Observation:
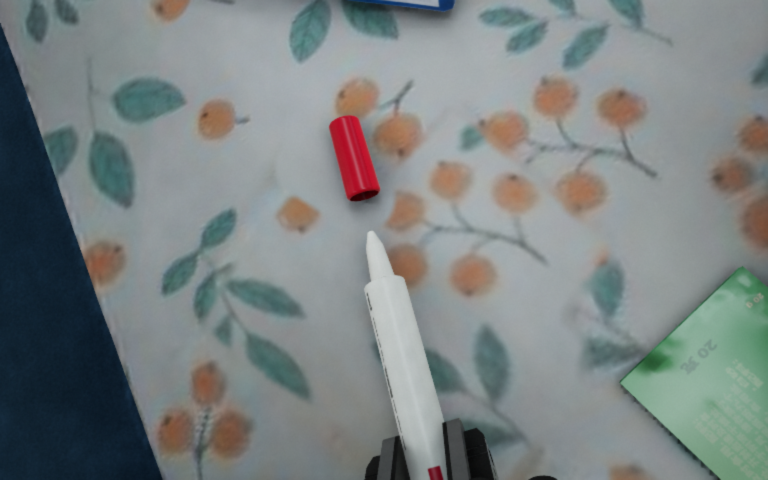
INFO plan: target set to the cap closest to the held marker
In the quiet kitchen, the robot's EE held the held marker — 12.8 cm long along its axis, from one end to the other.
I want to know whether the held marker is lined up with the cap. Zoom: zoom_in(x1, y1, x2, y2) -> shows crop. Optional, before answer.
zoom_in(290, 160, 440, 310)
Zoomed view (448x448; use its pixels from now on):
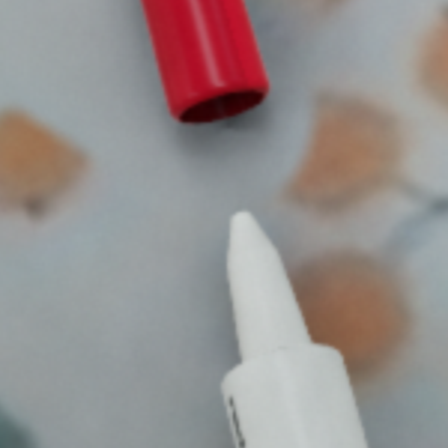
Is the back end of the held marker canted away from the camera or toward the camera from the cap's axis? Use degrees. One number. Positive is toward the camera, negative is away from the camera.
16
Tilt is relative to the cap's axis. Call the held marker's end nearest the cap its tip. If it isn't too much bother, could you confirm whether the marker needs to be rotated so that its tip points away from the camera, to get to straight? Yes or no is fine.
No
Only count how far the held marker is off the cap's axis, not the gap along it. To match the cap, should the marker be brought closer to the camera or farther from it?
Farther
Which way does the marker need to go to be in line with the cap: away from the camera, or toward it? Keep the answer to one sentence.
It needs to go away from the camera.
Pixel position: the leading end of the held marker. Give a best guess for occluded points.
(241, 215)
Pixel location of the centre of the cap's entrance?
(221, 107)
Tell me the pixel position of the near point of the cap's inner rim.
(218, 95)
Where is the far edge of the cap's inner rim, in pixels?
(224, 118)
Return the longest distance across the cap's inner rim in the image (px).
88 px
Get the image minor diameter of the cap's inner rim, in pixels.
24 px
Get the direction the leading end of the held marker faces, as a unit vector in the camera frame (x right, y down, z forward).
[-0.24, -0.87, 0.44]
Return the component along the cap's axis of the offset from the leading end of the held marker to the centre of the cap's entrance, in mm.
17.9 mm
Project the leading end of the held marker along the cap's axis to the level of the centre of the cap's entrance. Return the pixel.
(210, 105)
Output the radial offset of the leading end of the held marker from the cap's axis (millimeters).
3.1 mm
